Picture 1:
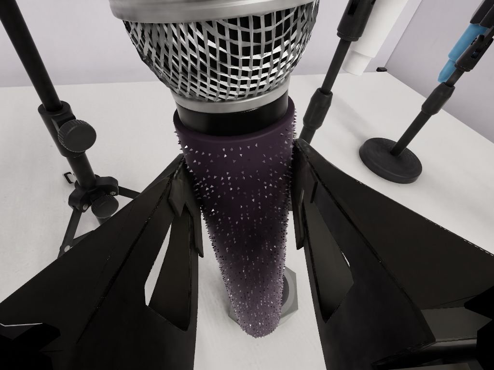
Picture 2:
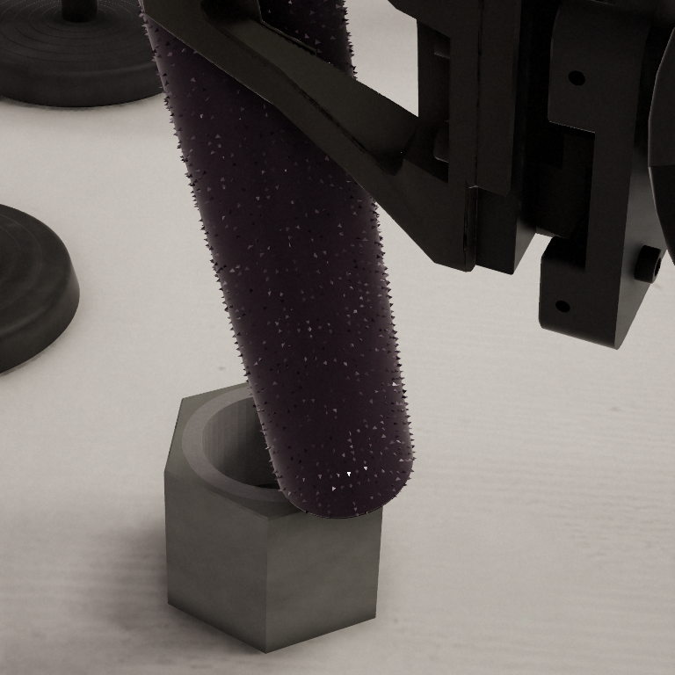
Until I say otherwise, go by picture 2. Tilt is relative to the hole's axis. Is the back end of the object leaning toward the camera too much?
Yes
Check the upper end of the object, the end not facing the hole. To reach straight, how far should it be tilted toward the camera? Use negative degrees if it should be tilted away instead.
-9.9°
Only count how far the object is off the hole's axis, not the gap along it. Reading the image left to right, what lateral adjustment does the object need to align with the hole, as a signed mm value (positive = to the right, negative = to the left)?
-17.4 mm
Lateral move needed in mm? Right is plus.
-17.4 mm
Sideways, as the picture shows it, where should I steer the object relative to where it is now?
Further left
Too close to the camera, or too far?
Too close.
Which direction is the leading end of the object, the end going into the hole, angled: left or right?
right
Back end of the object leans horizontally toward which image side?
Left
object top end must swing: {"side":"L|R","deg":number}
{"side":"R","deg":10.7}
